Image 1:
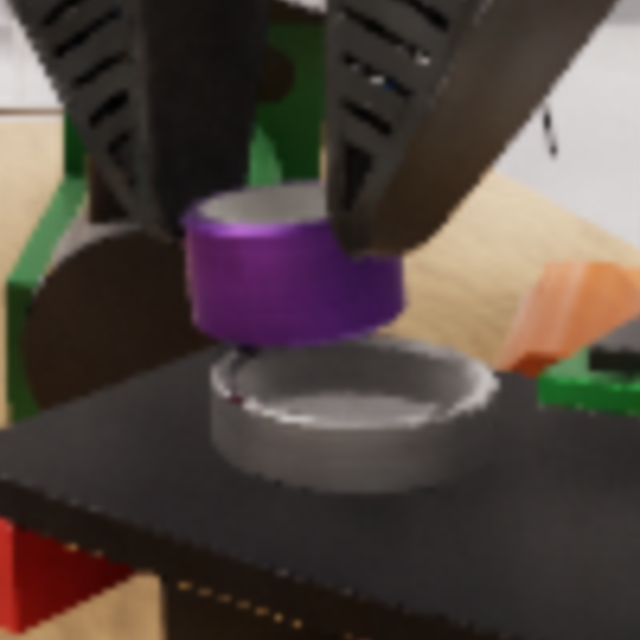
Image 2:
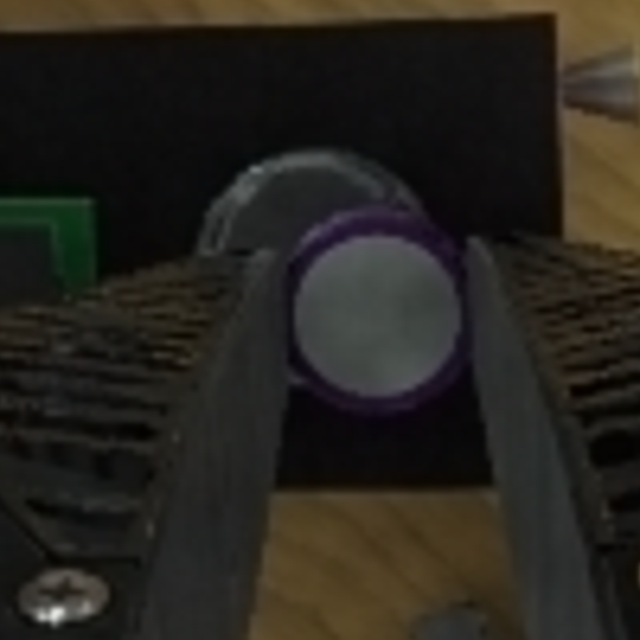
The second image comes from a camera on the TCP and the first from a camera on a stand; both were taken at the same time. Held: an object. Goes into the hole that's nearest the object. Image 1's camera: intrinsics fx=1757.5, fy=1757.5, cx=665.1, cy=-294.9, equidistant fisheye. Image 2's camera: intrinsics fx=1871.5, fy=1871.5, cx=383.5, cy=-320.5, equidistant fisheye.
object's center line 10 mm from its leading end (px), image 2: [376, 316]
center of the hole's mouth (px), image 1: [354, 375]
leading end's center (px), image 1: [301, 317]
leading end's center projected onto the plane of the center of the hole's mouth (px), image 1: [301, 352]
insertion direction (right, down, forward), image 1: [-0.04, 1.00, -0.05]
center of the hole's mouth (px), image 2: [311, 272]
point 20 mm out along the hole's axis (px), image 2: [275, 313]
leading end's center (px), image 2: [377, 300]
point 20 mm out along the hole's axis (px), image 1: [358, 136]
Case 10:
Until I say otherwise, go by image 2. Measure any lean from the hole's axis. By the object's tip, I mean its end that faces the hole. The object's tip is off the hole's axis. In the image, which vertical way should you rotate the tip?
Up
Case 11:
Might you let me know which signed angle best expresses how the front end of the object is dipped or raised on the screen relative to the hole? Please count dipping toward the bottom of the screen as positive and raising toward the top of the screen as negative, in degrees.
+2.8°
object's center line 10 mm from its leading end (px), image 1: [288, 202]
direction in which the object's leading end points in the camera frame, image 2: [0.01, 0.19, 0.98]
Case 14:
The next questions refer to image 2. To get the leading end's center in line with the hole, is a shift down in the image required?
no
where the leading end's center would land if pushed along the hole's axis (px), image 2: [381, 294]
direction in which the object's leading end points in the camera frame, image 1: [0.08, 1.00, -0.05]
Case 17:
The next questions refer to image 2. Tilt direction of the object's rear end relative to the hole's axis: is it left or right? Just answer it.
right
